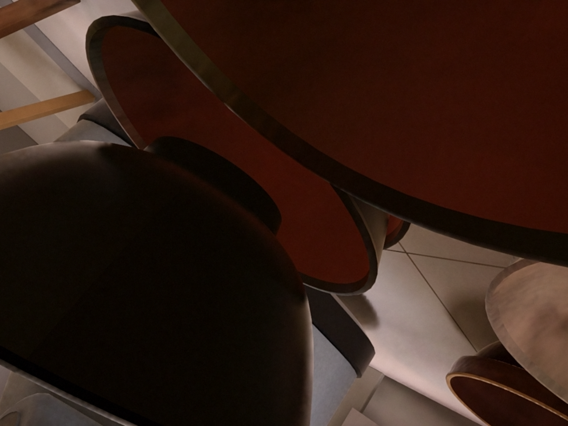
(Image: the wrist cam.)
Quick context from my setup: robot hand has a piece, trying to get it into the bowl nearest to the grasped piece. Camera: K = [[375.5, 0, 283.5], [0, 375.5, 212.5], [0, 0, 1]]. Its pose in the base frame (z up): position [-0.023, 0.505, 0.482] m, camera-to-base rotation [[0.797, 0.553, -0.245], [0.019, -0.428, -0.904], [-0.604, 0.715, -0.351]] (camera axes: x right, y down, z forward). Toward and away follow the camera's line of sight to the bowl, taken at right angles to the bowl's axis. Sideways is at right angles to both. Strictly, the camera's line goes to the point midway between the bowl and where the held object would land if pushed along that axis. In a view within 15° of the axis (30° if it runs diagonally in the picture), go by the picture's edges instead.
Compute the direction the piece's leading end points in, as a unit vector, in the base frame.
[-0.18, 0.01, -0.98]

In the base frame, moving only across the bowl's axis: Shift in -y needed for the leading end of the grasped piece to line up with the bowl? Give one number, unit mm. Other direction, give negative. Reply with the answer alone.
6.2

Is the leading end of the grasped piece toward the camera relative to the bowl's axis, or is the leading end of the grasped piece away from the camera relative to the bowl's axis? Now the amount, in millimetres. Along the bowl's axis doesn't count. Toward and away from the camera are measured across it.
toward, 6.1 mm

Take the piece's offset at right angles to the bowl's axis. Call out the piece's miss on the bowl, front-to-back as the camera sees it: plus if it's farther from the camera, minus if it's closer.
-6.1 mm

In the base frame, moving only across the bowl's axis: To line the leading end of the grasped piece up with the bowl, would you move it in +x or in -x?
-x

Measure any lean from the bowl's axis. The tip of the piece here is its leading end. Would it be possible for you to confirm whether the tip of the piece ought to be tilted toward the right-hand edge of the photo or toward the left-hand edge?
It ought to be tilted toward the right-hand edge.

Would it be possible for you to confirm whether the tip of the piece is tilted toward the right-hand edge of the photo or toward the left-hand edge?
It is tilted toward the left-hand edge.

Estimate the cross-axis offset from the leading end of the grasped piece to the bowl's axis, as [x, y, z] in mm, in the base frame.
[-1.2, -6.2, 0.0]
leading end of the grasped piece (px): (216, 188)
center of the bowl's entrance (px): (224, 186)
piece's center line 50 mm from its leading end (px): (126, 323)
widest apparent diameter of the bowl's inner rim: 364 px
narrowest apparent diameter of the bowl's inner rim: 117 px
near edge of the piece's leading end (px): (237, 163)
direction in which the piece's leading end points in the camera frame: [0.45, -0.81, 0.38]
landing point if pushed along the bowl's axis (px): (225, 179)
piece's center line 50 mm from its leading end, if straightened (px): (102, 306)
